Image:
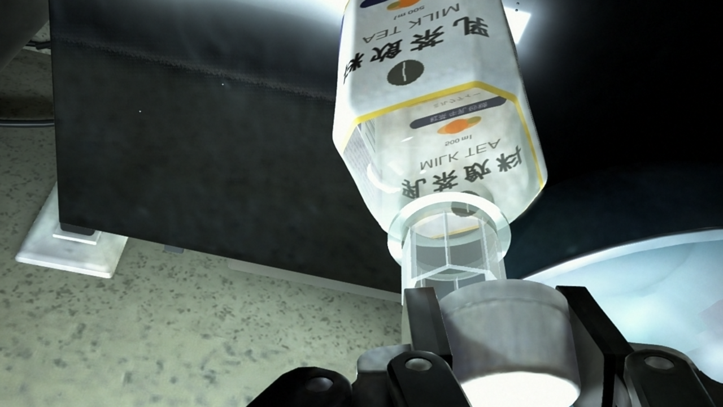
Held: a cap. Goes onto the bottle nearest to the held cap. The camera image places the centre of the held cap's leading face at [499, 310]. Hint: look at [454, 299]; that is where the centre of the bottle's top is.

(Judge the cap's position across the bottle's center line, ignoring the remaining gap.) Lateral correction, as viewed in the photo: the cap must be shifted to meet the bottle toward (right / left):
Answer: Left

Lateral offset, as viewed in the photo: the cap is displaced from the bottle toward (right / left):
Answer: Right

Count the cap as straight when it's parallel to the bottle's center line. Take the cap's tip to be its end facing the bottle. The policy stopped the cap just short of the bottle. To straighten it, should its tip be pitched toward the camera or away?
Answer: Its tip should be pitched away from the camera.

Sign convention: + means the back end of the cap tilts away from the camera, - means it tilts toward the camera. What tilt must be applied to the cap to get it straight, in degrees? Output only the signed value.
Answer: -12

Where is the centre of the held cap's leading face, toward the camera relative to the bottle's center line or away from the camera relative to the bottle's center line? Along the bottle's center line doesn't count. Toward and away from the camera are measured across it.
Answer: Toward

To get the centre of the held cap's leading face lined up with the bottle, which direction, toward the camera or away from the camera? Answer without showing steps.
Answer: Away

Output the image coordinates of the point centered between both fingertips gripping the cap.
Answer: [491, 322]

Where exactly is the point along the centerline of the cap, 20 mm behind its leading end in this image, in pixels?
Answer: [509, 392]

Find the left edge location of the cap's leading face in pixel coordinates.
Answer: [432, 315]

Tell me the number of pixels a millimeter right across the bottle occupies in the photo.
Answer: 4.0

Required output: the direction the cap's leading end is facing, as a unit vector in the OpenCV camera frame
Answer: [0.01, -0.82, 0.58]

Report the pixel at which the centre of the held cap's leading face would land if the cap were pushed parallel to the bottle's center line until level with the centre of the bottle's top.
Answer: [496, 289]

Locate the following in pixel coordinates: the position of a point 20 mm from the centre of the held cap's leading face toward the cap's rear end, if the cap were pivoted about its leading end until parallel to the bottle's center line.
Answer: [509, 383]
